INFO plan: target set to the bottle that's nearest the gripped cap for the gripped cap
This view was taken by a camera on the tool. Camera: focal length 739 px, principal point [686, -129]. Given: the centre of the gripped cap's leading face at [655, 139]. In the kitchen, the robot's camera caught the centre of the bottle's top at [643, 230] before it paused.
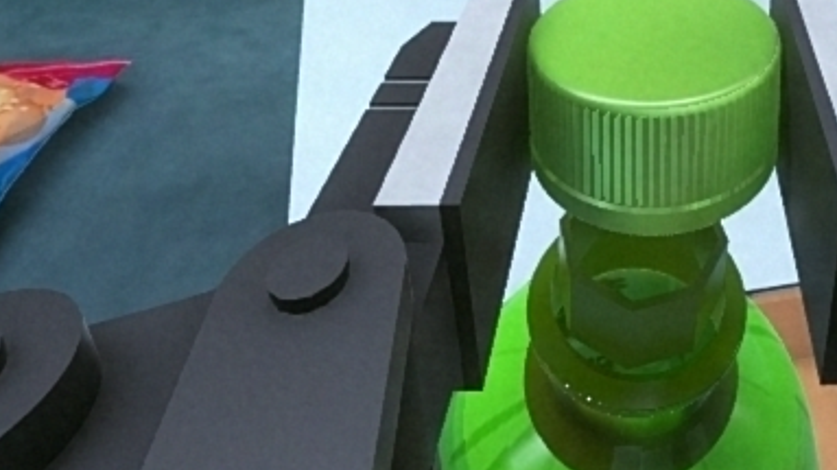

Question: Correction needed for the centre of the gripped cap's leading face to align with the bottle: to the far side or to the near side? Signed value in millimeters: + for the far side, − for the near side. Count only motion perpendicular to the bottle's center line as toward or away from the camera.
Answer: 6.8
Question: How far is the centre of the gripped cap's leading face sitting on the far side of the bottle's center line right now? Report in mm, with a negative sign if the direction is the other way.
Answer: -6.8
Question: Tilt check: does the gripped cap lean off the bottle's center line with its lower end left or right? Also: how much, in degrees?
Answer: 4 degrees right
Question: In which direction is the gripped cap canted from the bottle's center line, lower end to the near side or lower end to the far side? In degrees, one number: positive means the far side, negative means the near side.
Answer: -5
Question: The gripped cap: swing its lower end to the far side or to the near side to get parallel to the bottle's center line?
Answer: far side
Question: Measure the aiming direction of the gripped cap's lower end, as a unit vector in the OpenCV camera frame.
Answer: [-0.01, 0.94, 0.34]
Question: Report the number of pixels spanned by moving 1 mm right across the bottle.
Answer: 6.9
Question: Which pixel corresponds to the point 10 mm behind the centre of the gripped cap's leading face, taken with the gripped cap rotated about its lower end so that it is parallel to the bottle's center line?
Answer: [660, 74]
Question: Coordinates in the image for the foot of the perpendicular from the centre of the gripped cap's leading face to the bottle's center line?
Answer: [654, 100]
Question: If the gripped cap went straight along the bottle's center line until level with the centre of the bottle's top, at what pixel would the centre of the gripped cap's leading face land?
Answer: [643, 273]
